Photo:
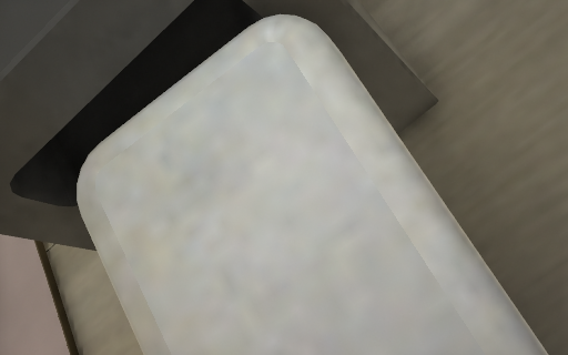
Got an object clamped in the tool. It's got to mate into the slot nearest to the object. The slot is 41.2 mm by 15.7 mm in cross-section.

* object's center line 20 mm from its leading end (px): x=260, y=218
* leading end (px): x=188, y=92
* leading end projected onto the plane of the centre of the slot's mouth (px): x=180, y=78

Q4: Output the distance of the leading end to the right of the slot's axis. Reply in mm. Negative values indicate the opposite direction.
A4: 6.8

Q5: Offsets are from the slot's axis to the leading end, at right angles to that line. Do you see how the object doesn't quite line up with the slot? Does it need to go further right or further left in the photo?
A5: It needs to go further left.

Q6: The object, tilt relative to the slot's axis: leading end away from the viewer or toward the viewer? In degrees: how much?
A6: 7.7° toward

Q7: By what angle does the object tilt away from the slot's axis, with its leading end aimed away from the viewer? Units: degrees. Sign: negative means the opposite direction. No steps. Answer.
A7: -7.7

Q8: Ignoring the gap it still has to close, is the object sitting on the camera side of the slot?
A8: Yes

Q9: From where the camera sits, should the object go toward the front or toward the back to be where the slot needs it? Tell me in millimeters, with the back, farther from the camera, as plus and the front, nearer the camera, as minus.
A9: +2.2 mm

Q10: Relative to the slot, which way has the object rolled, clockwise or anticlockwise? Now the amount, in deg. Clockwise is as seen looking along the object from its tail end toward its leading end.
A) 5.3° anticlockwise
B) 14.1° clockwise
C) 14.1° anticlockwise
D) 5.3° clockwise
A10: D

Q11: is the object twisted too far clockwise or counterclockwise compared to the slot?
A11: clockwise
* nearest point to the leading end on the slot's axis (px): x=147, y=125
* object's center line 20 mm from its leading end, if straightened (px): x=256, y=211
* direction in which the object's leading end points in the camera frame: [-0.48, -0.81, 0.33]
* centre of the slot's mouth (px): x=140, y=110

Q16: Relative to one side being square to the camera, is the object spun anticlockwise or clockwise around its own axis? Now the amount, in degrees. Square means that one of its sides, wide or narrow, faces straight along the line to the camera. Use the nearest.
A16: 16.0° anticlockwise

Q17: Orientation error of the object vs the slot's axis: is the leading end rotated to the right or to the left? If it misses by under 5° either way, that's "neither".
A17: neither
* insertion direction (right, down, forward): [-0.46, -0.76, 0.46]
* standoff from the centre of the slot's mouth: 2.8 mm
